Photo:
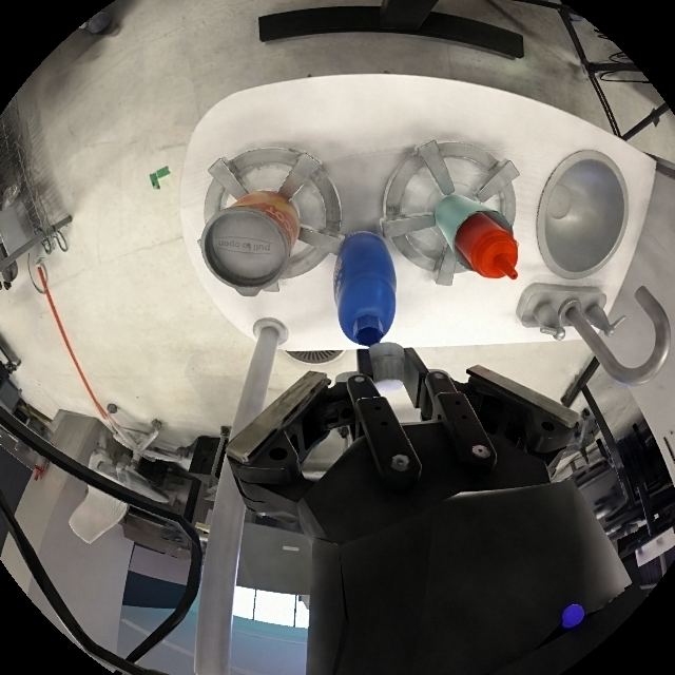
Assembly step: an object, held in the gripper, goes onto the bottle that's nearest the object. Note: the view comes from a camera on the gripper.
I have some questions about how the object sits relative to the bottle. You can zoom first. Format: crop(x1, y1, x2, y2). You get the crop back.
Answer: crop(330, 300, 440, 410)
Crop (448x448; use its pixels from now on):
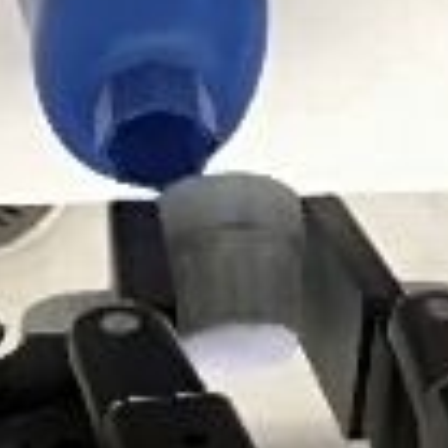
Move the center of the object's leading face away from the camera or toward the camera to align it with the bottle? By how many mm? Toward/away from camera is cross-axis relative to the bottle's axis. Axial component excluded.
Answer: toward, 2.5 mm
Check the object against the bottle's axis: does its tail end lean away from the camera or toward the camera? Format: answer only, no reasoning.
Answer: away
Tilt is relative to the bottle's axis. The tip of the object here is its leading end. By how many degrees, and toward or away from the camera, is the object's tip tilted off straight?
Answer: 15 degrees, toward the camera.
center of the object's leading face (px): (222, 213)
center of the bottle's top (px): (157, 148)
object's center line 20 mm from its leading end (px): (234, 330)
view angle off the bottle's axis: 41 degrees
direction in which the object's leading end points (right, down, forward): [-0.01, -0.83, 0.56]
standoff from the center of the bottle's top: 13.9 mm
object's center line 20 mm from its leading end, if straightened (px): (235, 311)
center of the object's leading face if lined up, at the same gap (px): (162, 208)
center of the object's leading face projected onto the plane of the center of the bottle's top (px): (214, 153)
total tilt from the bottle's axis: 15 degrees
